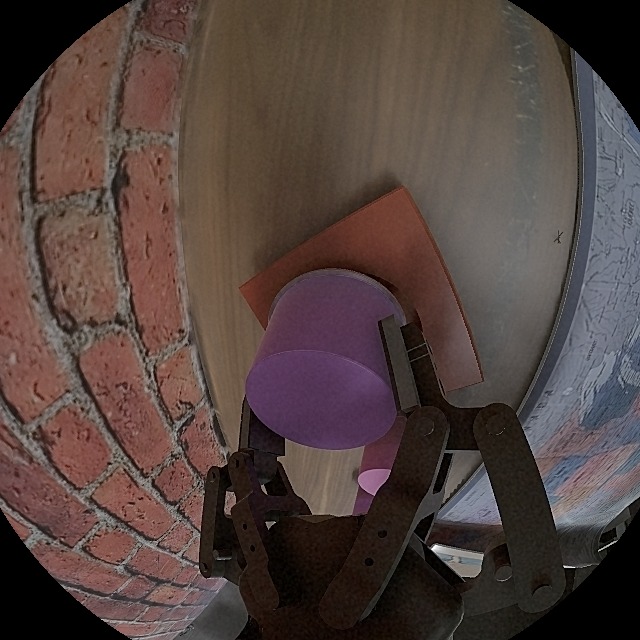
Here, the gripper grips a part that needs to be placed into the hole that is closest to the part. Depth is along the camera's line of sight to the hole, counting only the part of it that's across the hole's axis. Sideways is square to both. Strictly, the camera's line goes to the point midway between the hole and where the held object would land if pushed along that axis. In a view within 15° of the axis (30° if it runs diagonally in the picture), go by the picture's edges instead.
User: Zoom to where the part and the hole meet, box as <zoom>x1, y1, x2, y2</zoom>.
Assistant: <zoom>220, 220, 470, 470</zoom>
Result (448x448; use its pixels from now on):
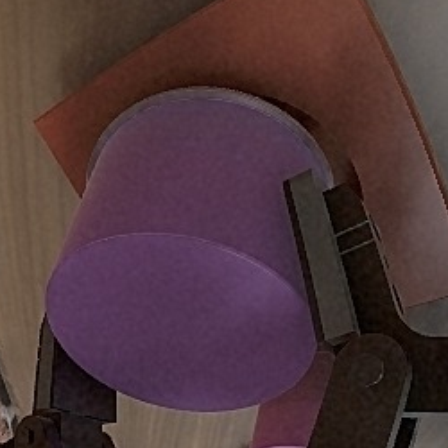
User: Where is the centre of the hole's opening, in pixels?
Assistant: (243, 209)
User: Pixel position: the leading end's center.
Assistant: (208, 205)
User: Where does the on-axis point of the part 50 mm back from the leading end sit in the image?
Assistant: (177, 334)
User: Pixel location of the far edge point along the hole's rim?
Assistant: (195, 281)
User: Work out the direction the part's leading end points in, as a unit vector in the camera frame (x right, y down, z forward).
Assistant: [0.18, -0.52, 0.84]
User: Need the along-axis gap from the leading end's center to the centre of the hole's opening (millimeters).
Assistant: 13.3 mm
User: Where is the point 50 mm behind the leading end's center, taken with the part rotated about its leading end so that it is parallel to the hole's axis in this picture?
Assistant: (132, 313)
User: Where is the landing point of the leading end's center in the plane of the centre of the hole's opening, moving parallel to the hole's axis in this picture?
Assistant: (222, 185)
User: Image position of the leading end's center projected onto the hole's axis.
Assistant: (232, 230)
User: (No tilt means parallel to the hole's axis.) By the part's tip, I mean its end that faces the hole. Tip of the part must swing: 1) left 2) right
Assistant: 2
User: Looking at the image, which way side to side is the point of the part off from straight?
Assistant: Left
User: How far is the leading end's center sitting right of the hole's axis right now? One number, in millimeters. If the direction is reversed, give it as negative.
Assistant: -10.0
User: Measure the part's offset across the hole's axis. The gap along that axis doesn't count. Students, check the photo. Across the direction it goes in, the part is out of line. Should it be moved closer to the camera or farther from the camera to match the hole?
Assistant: Farther
